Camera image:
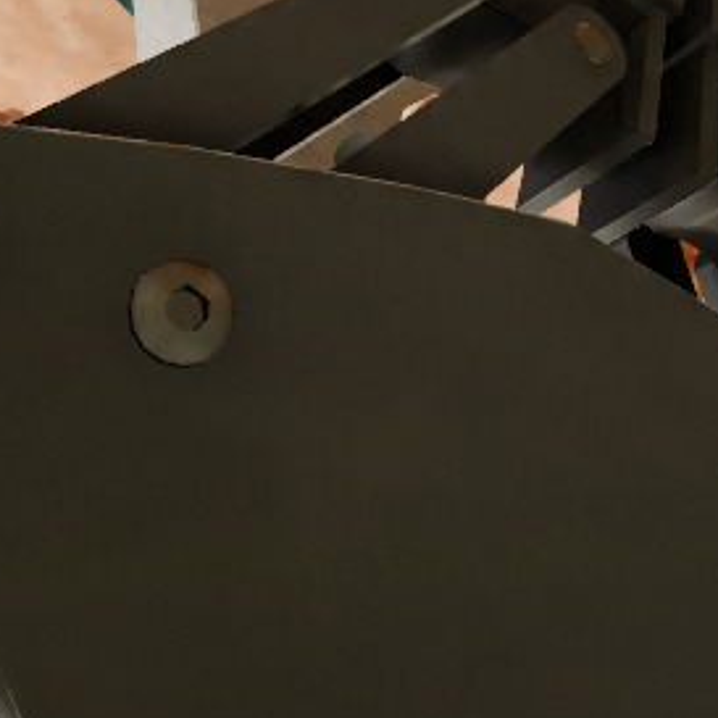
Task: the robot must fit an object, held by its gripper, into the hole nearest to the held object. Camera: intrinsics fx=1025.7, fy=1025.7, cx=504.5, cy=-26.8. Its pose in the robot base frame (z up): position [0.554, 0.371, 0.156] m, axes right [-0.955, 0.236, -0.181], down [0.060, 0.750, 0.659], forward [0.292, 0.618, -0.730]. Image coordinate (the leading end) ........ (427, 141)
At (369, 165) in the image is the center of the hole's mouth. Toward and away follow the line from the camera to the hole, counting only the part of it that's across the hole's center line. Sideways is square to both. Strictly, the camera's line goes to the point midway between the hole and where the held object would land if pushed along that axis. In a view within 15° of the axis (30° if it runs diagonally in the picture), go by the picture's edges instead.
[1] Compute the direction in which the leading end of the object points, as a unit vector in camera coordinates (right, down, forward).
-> [-0.59, 0.60, 0.54]
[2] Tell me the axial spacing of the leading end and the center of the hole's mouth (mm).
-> 20.7
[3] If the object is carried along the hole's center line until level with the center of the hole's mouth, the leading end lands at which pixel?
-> (352, 211)
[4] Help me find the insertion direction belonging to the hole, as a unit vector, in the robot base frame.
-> [0.73, 0.69, 0.00]
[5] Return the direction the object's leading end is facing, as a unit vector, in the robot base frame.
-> [0.76, 0.64, 0.11]
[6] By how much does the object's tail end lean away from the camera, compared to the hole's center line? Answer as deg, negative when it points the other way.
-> 7
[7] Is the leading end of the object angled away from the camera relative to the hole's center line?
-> No
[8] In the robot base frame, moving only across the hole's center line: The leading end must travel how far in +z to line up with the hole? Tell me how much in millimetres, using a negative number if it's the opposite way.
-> -7.8
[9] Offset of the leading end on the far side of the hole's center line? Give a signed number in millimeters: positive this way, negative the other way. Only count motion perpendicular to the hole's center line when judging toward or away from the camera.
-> -7.2
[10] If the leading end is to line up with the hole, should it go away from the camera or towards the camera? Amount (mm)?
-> 7.2 mm away
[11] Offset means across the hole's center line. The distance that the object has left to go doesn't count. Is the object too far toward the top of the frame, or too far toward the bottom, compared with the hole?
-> Too far toward the bottom
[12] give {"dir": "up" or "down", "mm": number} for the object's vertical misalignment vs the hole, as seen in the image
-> {"dir": "down", "mm": 3.0}
